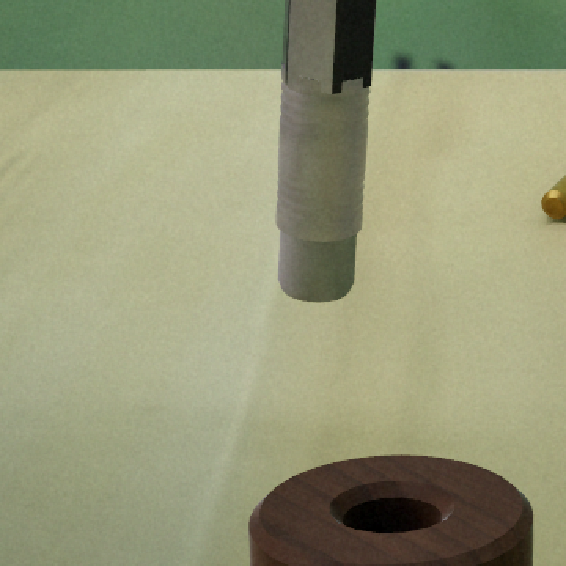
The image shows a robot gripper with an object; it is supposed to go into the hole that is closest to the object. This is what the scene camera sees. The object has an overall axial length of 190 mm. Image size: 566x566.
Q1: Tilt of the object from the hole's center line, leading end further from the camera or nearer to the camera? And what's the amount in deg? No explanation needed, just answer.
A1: 8.8° further

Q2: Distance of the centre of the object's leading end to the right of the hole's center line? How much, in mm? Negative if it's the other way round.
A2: -6.5

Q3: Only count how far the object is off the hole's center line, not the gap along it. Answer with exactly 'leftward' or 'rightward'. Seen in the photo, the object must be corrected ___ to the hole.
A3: rightward

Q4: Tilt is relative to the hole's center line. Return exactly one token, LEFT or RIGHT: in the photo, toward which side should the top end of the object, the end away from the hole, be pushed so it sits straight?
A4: LEFT

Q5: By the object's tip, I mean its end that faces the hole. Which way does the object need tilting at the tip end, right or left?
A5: Right
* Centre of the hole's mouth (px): (392, 506)
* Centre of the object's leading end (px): (315, 290)
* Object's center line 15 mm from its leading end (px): (323, 132)
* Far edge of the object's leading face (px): (316, 273)
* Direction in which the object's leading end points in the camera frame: [-0.12, 0.91, 0.40]
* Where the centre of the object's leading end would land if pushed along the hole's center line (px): (320, 511)
